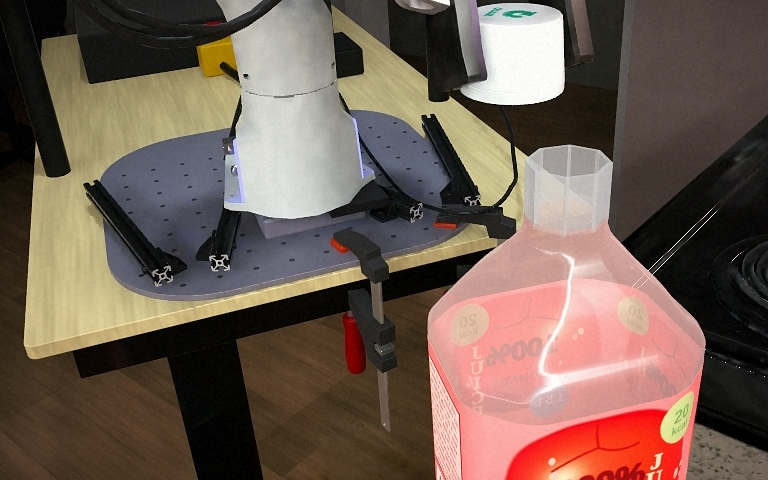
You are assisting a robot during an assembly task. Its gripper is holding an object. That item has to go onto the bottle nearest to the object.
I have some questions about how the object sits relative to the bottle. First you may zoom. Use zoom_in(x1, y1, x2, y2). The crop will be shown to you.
zoom_in(350, 0, 700, 350)
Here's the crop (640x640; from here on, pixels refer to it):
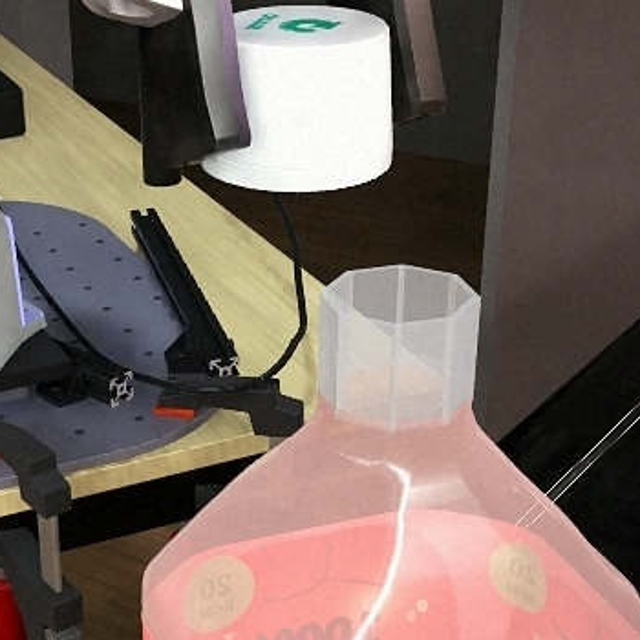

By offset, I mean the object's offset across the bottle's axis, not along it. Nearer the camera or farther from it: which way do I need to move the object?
Nearer the camera.
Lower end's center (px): (294, 160)
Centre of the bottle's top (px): (398, 294)
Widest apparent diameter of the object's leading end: 191 px
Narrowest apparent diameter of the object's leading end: 61 px
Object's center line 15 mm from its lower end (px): (297, 74)
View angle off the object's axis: 71.3 degrees
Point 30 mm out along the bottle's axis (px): (407, 127)
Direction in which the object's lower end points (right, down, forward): [0.04, 0.87, 0.49]
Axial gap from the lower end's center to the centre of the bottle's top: 22.5 mm
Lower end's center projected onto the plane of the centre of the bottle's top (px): (293, 280)
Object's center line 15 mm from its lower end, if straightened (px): (295, 74)
